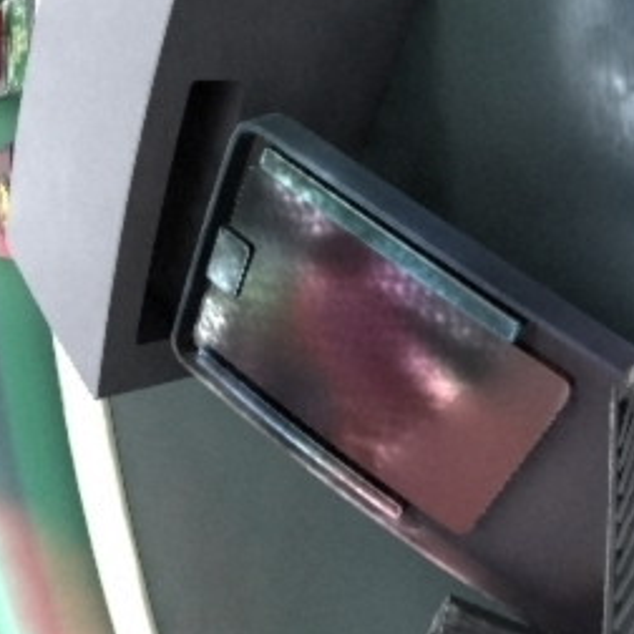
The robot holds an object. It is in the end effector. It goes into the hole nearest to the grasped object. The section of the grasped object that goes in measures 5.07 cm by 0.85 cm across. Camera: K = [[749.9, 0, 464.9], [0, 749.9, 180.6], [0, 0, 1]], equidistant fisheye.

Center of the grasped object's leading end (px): (212, 236)
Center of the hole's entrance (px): (184, 222)
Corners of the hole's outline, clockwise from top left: (192, 79), (248, 81), (183, 335), (134, 346)
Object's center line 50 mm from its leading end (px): (457, 422)
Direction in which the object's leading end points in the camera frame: [-0.81, -0.53, 0.24]
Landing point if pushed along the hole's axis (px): (192, 215)
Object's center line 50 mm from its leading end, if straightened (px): (413, 442)

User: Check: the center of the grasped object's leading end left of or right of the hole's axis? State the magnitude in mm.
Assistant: Right, 1.9 mm

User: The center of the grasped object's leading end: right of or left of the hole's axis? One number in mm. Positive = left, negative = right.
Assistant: -1.9

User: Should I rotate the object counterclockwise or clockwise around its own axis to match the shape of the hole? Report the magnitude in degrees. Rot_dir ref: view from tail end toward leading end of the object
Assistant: Clockwise, 2°

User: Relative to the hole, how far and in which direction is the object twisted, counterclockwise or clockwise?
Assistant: It's twisted 2° counterclockwise.

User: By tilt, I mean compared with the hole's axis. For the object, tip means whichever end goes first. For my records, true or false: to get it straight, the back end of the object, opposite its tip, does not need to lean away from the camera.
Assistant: True
